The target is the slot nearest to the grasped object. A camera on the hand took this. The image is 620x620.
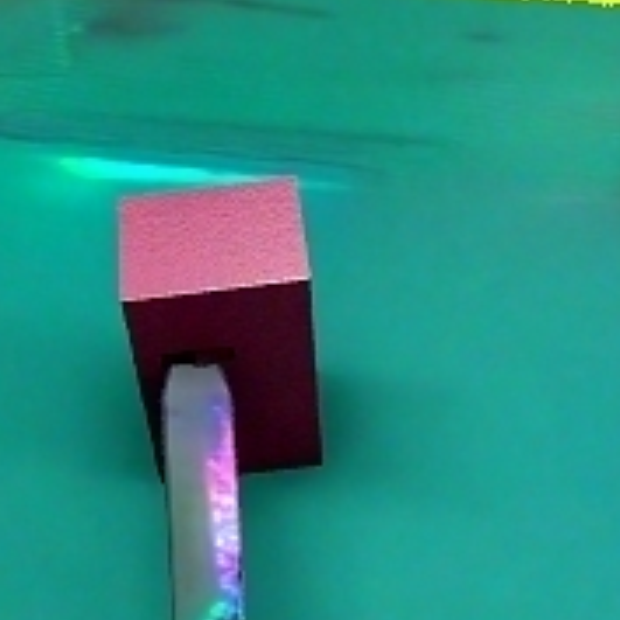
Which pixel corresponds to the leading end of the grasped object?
(194, 368)

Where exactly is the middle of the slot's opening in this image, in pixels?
(196, 357)

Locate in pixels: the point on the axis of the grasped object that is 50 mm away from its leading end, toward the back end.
(207, 589)

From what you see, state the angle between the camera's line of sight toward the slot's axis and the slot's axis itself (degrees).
43°

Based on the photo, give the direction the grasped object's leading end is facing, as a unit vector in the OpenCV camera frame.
[-0.06, -0.82, 0.57]

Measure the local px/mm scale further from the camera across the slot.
4.0

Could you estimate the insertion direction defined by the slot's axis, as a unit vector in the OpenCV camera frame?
[-0.06, -0.79, 0.60]

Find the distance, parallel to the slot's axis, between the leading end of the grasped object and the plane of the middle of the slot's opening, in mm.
1.2 mm

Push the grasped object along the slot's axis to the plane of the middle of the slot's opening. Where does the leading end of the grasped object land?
(194, 363)

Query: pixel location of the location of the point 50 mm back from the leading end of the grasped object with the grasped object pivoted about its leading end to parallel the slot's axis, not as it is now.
(208, 581)

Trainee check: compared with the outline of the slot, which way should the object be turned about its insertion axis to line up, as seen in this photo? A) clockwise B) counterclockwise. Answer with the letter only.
B

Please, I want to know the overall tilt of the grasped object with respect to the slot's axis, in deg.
2°
